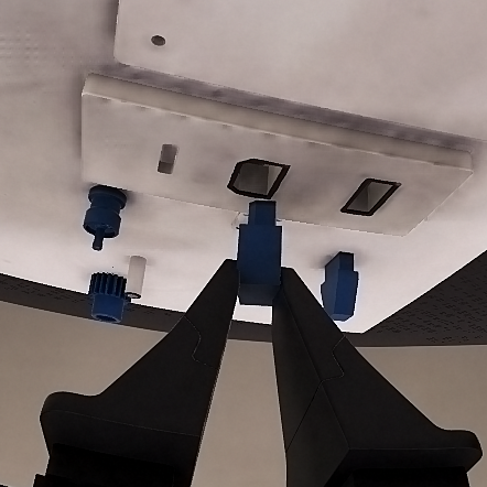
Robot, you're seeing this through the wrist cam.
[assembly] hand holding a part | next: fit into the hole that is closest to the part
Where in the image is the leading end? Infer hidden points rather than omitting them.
x=263, y=212
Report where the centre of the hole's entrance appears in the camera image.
x=256, y=179
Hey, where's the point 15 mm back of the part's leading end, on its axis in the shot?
x=260, y=258
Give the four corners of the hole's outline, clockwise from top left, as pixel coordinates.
x=244, y=159, x=284, y=167, x=266, y=197, x=230, y=190
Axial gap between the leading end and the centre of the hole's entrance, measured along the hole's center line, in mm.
8 mm
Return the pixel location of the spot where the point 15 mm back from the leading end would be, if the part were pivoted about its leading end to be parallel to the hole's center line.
x=260, y=257
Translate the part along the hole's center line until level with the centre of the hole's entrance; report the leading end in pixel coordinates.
x=264, y=189
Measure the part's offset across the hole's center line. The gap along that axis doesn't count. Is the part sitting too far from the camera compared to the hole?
Yes
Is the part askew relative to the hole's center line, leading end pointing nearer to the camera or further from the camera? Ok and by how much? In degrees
Nearer, 1.3 deg
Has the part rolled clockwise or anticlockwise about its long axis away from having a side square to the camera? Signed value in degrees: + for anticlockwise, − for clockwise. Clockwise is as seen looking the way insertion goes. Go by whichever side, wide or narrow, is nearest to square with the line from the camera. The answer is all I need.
2.6
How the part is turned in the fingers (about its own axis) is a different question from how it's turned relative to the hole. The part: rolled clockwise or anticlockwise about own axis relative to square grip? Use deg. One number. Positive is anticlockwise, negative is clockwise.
10.3
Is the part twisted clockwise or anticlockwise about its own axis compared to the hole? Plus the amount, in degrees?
Anticlockwise, 15.6 deg
